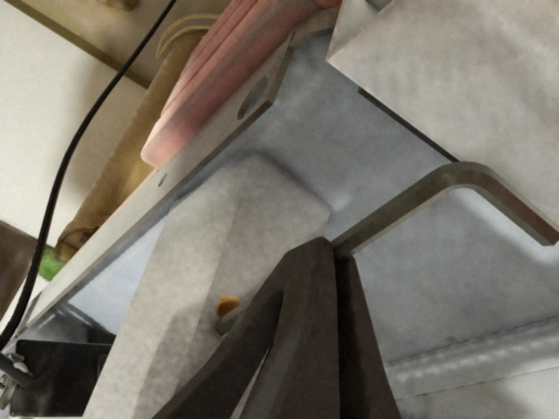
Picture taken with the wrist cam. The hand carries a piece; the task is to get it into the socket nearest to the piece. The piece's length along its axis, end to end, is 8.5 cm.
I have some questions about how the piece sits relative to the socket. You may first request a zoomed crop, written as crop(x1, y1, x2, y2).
crop(160, 260, 270, 370)
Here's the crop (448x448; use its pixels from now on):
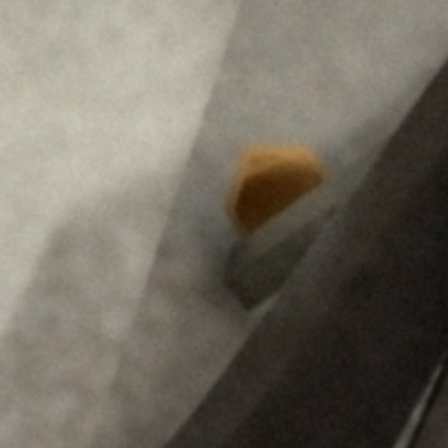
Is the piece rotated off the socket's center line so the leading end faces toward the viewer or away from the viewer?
toward
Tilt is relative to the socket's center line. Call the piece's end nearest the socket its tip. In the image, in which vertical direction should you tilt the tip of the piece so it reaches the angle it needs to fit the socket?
Up
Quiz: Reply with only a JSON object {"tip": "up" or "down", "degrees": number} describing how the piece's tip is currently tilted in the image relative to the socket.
{"tip": "down", "degrees": 9}
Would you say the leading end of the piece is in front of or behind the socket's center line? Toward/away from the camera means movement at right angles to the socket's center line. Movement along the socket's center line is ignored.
in front
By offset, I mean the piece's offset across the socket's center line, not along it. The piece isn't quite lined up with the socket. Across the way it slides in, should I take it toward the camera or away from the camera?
away
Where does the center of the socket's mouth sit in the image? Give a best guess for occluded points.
(289, 211)
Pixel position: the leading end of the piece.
(254, 279)
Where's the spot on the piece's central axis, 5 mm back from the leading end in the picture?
(298, 250)
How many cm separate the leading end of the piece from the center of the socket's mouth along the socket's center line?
0.06 cm
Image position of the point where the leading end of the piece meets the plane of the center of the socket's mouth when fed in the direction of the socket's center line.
(248, 281)
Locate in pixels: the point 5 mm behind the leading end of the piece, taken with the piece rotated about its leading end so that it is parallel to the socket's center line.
(297, 263)
